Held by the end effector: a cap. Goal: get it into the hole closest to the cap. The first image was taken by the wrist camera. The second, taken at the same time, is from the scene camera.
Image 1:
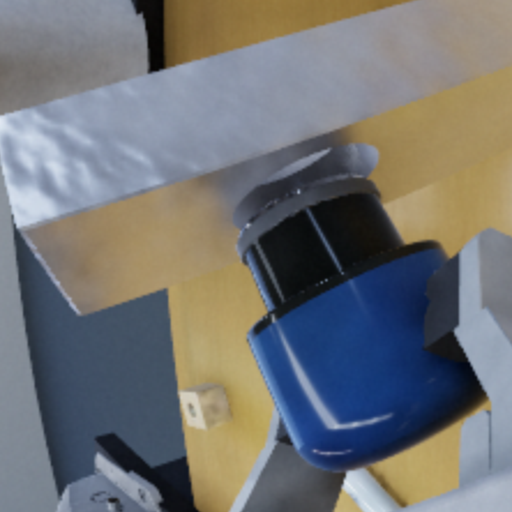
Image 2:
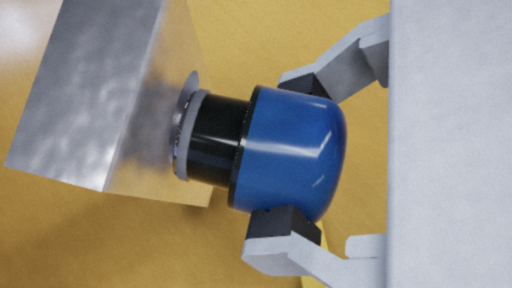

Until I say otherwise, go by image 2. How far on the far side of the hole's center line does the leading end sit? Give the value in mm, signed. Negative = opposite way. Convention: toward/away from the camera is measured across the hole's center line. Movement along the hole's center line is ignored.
-2.0
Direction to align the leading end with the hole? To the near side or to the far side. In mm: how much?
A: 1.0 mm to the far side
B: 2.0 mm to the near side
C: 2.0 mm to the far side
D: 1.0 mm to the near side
C
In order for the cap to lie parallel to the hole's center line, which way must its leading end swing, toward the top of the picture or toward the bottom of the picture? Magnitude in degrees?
1° up
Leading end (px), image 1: (303, 212)
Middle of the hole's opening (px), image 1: (307, 190)
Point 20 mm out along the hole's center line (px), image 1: (352, 276)
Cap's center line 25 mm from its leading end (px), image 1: (358, 319)
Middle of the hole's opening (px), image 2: (184, 117)
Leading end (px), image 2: (186, 133)
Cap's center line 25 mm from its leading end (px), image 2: (258, 150)
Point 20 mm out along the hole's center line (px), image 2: (241, 131)
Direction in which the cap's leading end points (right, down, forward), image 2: [-0.97, -0.23, 0.04]
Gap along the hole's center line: 2.2 mm
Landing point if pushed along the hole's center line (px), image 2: (179, 131)
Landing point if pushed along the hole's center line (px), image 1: (299, 203)
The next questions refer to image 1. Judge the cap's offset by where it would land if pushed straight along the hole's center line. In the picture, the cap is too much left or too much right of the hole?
Too much left
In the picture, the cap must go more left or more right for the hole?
More right
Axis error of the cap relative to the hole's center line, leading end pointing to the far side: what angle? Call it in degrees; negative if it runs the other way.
+1
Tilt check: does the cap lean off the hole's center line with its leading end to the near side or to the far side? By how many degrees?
1° to the far side
